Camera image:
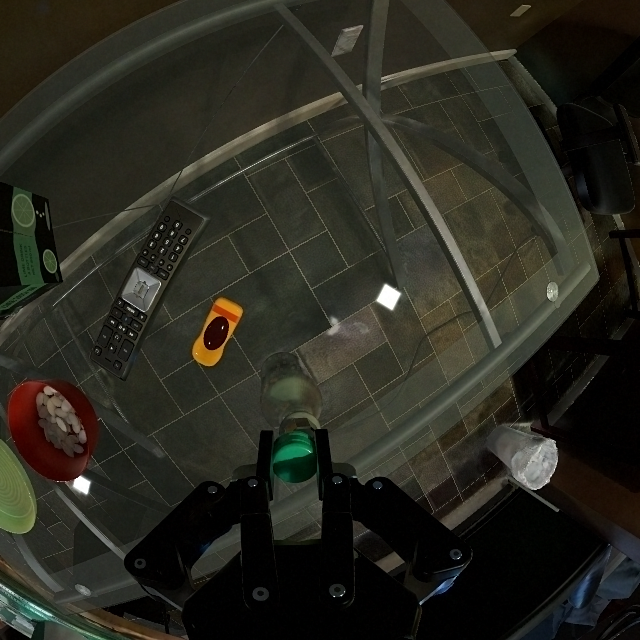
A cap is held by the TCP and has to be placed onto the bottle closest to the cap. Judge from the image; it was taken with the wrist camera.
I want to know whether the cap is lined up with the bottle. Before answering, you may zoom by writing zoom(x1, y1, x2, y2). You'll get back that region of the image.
zoom(240, 390, 340, 490)
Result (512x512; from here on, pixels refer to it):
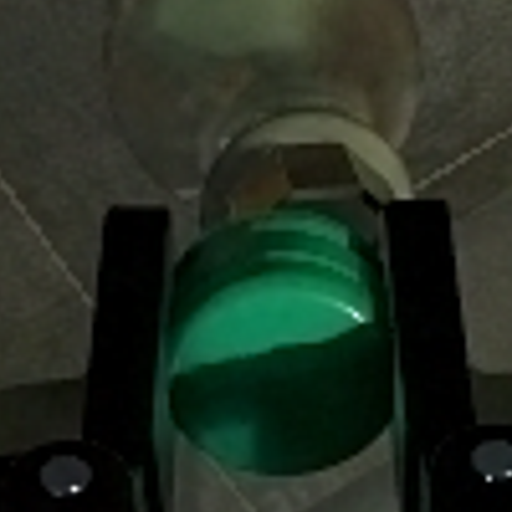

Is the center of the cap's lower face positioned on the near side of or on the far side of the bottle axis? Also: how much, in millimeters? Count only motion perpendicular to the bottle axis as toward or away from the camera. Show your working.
Leading end at (280, 306), bottle at (326, 263)
Gap along the axis ≈ 3.6 mm
Pushed straight on, it lands at (276, 292)
Its miss has a component of 13.6 px to the far side
Scale that way ≈ 7.62 px/mm
Offset = 13.6 / 7.62 = 1.8 mm
Final answer: far side, 1.8 mm

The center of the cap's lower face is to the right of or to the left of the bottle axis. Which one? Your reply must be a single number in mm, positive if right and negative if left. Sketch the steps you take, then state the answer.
Leading end at (280, 306), bottle at (326, 263)
Gap along the axis ≈ 3.6 mm
Pushed straight on, it lands at (276, 292)
Its miss has a component of 56.2 px left
Scale that way ≈ 8.76 px/mm
Offset = 56.2 / 8.76 = 6.4 mm
Final answer: -6.4

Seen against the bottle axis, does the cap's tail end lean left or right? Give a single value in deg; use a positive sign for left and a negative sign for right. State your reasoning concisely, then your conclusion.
Leading end at (280, 306)
10 mm back along its center line: (282, 351)
If it were straight, that would be at (291, 348)
The difference has a component of 10.0 px left
At about 9.35 px/mm, that's 10.0 / 9.35 = 1.1 mm
Its tail end leans asin(1.1 / 10) = 6° that way, so its leading end points right
Final answer: 6
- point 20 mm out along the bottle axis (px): (355, 346)
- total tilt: 6°
